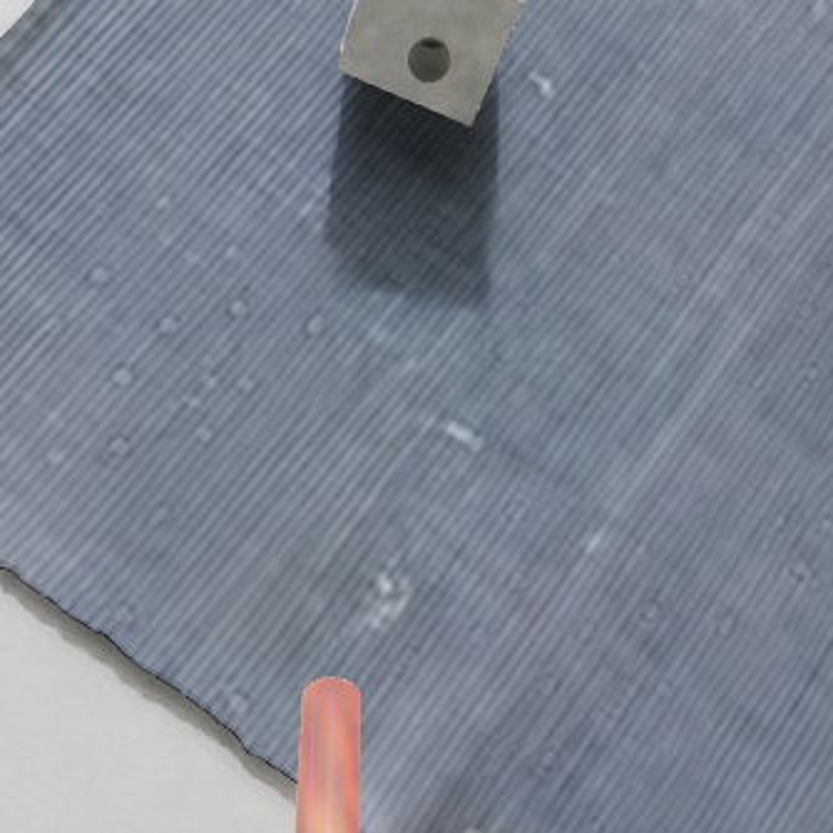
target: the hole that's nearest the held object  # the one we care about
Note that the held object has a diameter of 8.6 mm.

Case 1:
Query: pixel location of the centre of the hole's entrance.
(429, 60)
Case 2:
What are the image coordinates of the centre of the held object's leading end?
(331, 695)
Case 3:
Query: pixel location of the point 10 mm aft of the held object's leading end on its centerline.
(329, 748)
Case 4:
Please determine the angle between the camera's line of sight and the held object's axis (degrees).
49
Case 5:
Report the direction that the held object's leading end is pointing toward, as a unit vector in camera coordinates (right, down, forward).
[0.00, -0.75, 0.67]
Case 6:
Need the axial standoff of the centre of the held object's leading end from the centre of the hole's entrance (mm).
214
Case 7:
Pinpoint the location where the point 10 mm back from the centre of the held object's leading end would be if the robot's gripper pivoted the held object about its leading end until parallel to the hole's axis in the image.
(323, 749)
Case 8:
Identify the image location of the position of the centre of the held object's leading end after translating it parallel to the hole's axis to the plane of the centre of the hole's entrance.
(427, 71)
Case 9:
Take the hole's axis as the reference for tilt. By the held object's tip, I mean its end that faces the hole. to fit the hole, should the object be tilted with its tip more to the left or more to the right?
right
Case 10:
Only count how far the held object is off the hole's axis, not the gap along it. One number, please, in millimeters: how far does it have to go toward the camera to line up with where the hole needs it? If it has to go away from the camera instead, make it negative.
+3 mm
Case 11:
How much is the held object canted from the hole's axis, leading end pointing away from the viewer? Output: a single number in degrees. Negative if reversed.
2
